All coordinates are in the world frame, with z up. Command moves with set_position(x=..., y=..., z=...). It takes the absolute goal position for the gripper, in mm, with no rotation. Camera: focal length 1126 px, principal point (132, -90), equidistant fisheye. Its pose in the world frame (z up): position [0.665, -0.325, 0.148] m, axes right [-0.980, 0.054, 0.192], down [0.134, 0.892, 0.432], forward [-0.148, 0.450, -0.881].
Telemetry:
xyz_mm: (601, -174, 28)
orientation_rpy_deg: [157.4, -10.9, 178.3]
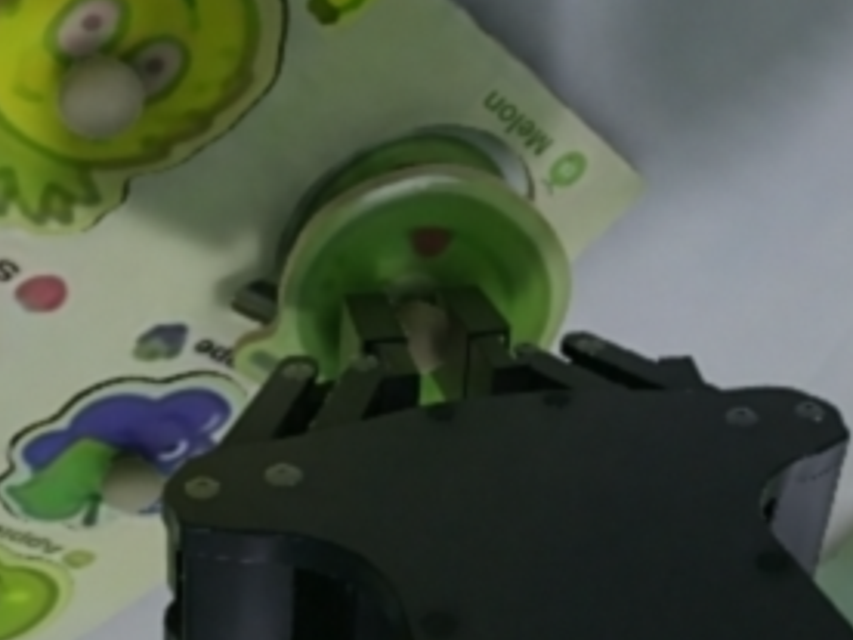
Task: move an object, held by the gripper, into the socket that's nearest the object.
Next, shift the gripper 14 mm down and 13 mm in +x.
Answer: set_position(x=614, y=-174, z=14)

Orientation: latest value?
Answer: [157.4, -10.9, 178.3]

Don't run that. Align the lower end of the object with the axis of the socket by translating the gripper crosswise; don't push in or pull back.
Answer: set_position(x=597, y=-172, z=28)
